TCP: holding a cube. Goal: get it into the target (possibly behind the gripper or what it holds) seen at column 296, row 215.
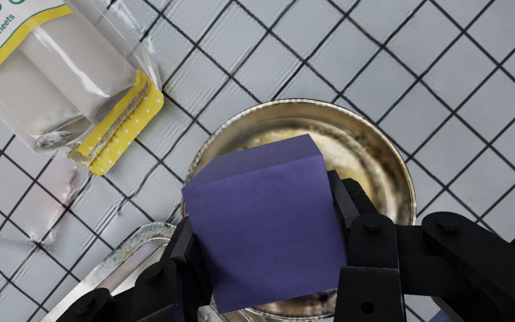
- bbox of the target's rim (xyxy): [188, 105, 411, 316]
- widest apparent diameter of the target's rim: 223 px
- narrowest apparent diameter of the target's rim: 210 px
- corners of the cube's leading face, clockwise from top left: [214, 156], [308, 133], [330, 222], [239, 243]
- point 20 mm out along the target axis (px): [296, 230]
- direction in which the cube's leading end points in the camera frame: [0.01, -0.14, 0.99]
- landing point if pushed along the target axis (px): [275, 180]
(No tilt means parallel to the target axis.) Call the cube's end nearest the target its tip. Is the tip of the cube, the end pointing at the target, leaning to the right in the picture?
No
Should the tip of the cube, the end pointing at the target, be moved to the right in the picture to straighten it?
Yes
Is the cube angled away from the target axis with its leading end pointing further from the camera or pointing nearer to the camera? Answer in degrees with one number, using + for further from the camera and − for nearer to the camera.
-1
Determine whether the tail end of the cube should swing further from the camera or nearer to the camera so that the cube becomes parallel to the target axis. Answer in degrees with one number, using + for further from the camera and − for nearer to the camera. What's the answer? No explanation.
-1
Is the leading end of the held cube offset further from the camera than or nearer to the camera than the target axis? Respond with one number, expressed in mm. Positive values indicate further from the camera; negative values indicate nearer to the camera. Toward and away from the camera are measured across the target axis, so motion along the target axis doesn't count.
-19.4
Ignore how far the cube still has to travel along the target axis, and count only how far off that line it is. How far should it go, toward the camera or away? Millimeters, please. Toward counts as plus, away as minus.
-19.4 mm
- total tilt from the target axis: 4°
